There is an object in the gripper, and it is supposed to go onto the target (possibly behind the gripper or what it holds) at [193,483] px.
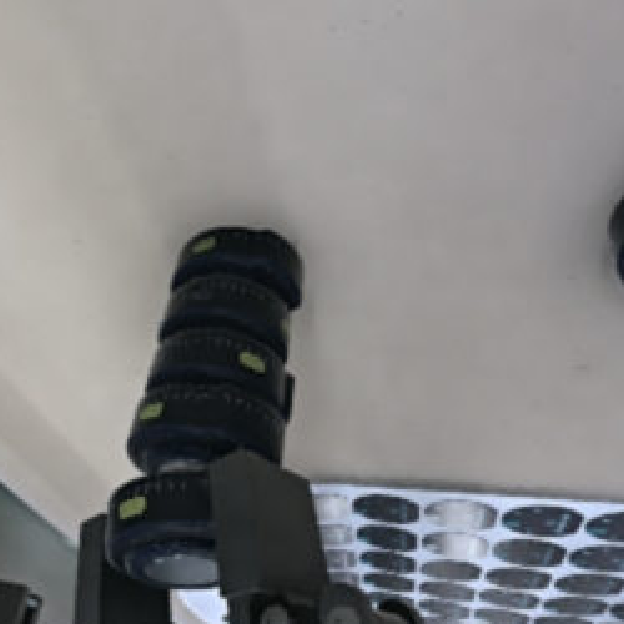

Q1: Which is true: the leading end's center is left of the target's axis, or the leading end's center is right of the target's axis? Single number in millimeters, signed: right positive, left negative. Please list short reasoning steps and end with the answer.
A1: Leading end at (190, 504), target at (193, 483)
Gap along the axis ≈ 5.1 mm
Pushed straight on, it lands at (195, 480)
Its miss has a component of 0.9 px right
Scale that way ≈ 5.25 px/mm
Offset = 0.9 / 5.25 = 0.2 mm
Answer: 0.2

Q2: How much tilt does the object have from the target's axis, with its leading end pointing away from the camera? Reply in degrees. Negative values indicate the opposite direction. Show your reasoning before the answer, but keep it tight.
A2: If it were straight, the object would be seen about 69° from end-on
It's seen about 65° from end-on
Its tail end leans 69 - 65 = 4° towards the camera, so its leading end points away from the camera
Answer: 4

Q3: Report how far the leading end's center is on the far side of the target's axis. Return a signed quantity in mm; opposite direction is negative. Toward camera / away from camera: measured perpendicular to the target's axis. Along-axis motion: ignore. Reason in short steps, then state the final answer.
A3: Leading end at (190, 504), target at (193, 483)
Gap along the axis ≈ 5.1 mm
Pushed straight on, it lands at (195, 480)
Its miss has a component of 3.4 px towards the camera
Scale that way ≈ 2.11 px/mm
Offset = 3.4 / 2.11 = 1.6 mm
Answer: -1.6

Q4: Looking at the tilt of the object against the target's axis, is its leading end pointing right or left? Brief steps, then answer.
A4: Leading end at (190, 504)
10 mm back along its center line: (190, 557)
If it were straight, that would be at (179, 557)
The difference has a component of 11.0 px right
At about 5.72 px/mm, that's 11.0 / 5.72 = 1.9 mm
Its tail end leans asin(1.9 / 10) = 11° that way, so its leading end points left
Answer: left
